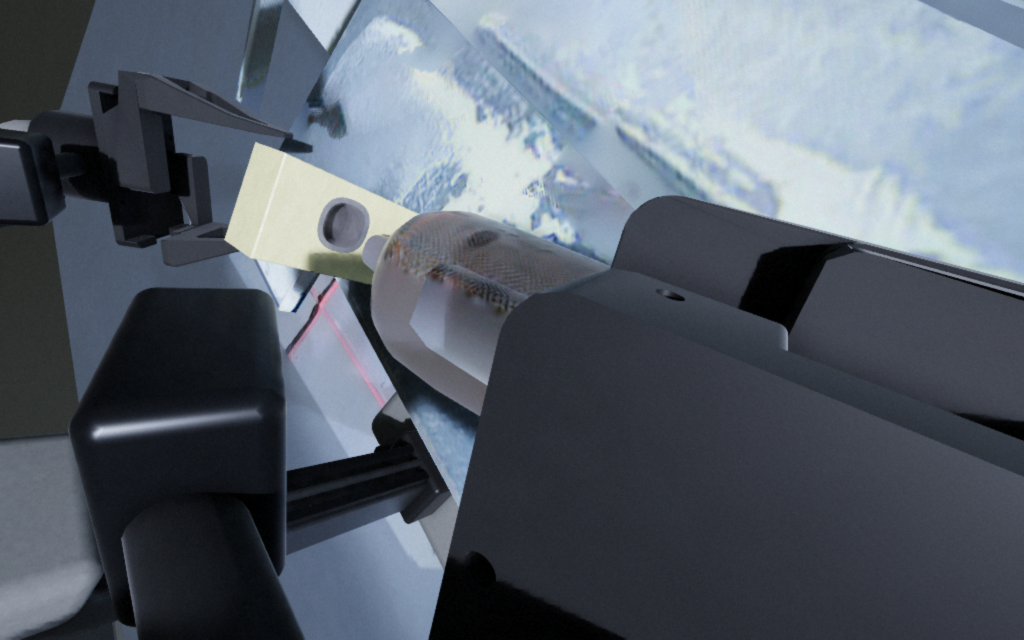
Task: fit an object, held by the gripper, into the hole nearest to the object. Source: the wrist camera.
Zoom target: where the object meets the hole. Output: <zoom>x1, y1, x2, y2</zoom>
<zoom>260, 130, 460, 330</zoom>
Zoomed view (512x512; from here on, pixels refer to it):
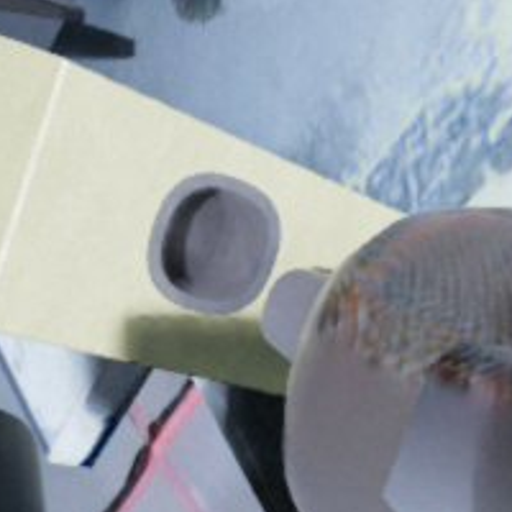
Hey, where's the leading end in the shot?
(300, 311)
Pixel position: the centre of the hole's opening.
(217, 245)
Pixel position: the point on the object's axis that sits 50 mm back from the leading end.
(484, 406)
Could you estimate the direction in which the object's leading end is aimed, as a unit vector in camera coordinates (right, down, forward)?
[-0.77, -0.39, 0.51]
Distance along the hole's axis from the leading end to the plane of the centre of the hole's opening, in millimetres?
16.0 mm
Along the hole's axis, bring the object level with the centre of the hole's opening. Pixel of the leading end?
(251, 287)
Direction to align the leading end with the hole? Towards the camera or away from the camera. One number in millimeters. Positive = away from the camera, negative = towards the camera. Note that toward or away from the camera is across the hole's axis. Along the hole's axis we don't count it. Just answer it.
-10.5
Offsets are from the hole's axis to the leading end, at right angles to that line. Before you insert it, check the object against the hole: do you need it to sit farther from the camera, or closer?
Closer
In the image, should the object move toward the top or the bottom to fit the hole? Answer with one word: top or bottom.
top
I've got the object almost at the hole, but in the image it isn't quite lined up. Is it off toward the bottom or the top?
bottom
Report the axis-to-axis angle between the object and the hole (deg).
1°
